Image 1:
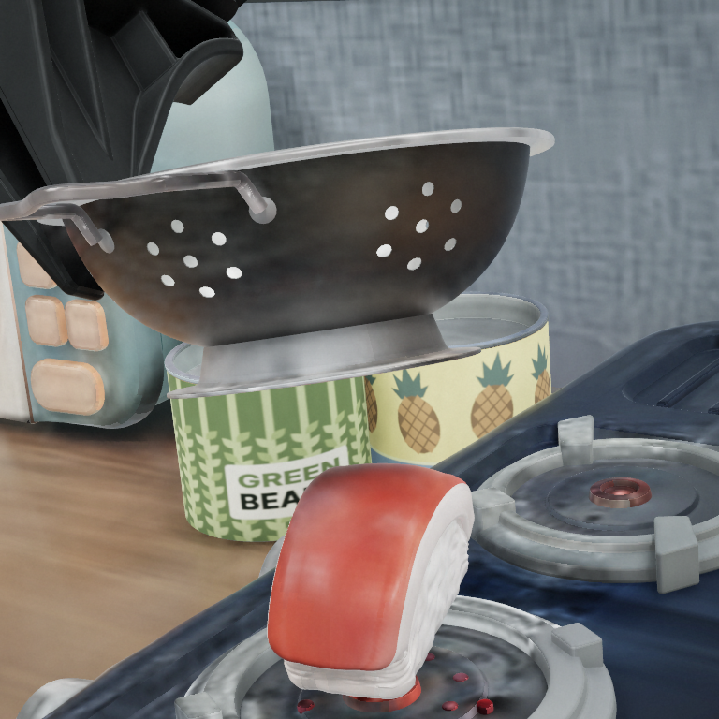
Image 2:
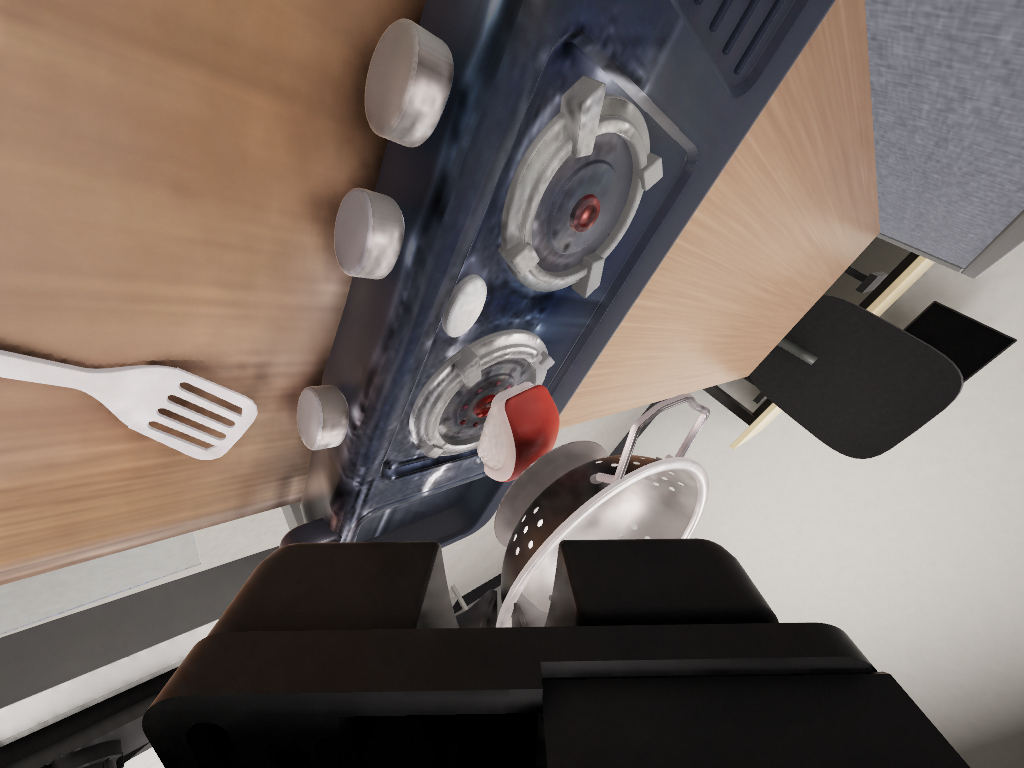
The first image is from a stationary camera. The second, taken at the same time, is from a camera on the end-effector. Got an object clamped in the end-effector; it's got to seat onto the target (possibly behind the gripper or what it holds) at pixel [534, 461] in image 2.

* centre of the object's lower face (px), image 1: [324, 375]
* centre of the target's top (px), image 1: [358, 482]
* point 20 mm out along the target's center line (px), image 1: [348, 383]
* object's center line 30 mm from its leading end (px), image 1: [301, 220]
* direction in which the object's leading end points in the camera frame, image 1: [0.15, 0.99, 0.03]
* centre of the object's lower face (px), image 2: [554, 496]
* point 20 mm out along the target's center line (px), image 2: [561, 494]
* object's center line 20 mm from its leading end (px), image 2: [583, 530]
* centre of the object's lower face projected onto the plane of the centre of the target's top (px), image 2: [526, 462]
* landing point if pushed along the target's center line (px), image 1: [335, 473]

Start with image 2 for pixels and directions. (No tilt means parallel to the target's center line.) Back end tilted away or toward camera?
toward

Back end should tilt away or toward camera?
away

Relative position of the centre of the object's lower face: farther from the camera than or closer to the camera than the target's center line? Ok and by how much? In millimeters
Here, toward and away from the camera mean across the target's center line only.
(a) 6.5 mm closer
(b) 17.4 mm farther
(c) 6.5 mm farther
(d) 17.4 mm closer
a

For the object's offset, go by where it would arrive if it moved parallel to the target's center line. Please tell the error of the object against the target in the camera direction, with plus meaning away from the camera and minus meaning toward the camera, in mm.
-6.5 mm

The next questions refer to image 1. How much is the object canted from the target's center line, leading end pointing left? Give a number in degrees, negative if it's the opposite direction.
-3
